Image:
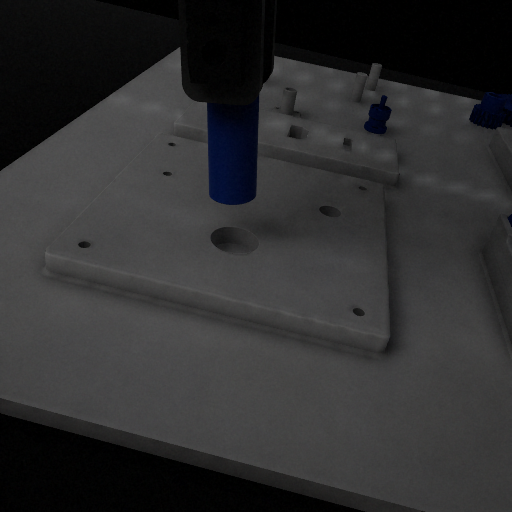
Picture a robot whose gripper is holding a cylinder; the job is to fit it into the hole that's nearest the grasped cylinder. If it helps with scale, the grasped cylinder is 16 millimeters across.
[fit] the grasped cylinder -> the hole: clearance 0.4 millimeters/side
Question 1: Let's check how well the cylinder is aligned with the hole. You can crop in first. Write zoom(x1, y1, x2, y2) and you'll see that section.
zoom(120, 120, 330, 330)
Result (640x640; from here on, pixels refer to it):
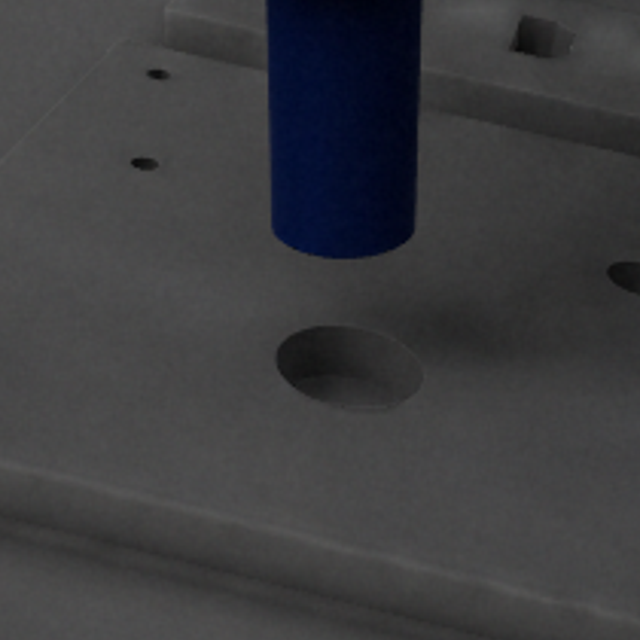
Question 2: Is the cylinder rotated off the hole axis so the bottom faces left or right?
Right
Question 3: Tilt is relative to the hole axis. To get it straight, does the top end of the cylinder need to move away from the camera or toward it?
Toward
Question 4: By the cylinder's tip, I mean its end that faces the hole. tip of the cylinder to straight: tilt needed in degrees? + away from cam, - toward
+2.3°
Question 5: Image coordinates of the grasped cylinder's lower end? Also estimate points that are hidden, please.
(343, 228)
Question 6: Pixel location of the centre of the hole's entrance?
(350, 364)
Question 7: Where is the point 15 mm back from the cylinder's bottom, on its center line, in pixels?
(344, 100)
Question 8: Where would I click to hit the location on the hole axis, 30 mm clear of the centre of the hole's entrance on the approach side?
(389, 130)
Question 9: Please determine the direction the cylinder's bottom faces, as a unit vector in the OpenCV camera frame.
[-0.03, 0.85, 0.53]
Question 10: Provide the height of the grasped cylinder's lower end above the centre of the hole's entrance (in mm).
17.1
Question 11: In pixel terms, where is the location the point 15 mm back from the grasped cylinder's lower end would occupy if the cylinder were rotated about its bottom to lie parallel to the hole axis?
(362, 104)
